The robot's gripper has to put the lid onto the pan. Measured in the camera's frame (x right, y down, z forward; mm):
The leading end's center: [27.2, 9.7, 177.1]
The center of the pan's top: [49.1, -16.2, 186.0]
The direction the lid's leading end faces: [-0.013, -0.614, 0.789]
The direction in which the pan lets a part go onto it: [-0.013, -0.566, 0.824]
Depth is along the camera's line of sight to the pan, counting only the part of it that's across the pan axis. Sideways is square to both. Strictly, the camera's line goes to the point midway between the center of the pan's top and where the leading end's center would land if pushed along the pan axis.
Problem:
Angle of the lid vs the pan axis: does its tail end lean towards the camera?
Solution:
no
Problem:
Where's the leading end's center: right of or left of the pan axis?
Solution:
left
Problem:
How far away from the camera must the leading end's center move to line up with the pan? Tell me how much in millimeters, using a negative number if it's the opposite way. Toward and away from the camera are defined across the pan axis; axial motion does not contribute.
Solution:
-6.9
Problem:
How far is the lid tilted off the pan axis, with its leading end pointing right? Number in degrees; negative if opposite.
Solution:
1
